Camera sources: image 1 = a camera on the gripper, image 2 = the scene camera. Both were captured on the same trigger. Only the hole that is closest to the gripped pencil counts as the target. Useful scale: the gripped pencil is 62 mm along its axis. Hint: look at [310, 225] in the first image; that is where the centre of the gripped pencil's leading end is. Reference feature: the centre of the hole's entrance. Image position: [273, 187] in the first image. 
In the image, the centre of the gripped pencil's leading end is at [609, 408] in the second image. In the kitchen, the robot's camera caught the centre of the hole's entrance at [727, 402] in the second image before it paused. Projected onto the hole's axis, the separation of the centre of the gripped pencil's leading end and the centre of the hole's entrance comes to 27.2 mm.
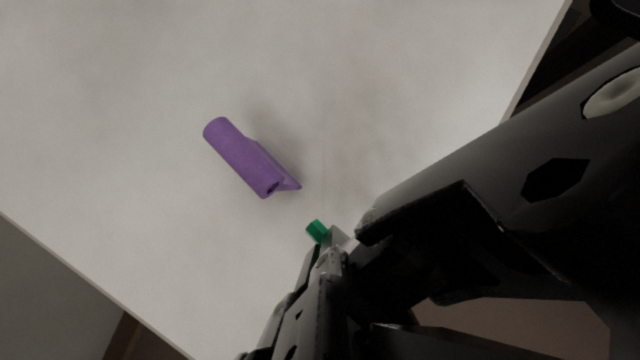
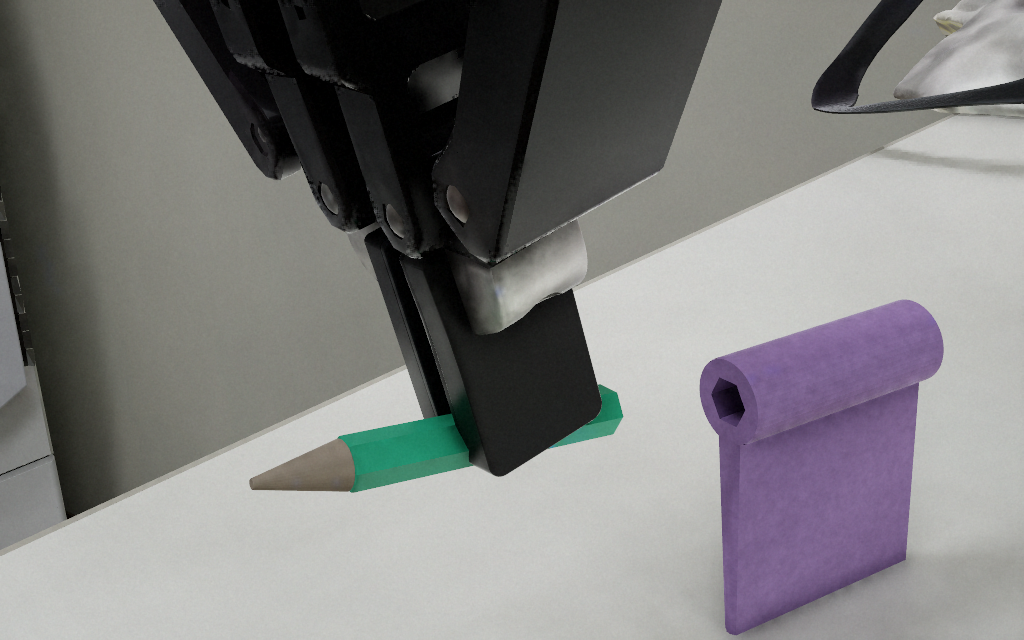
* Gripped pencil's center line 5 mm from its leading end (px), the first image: [318, 232]
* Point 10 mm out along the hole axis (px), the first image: [286, 201]
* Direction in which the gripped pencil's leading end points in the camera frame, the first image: [-0.69, -0.65, 0.31]
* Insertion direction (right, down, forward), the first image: [-0.70, -0.69, 0.19]
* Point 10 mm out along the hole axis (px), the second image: [683, 417]
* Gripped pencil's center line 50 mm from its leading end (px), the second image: [330, 467]
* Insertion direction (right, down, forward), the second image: [0.85, -0.23, 0.48]
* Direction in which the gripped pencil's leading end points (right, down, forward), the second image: [0.83, -0.13, 0.54]
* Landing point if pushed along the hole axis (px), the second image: [738, 366]
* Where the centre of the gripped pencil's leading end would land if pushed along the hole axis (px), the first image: [270, 183]

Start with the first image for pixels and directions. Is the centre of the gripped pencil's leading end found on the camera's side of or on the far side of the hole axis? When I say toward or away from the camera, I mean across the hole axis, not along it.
Camera's side

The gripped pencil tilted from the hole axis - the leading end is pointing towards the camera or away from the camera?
Away

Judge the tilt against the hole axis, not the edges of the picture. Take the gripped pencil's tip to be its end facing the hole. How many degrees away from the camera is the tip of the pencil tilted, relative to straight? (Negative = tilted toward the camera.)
7°
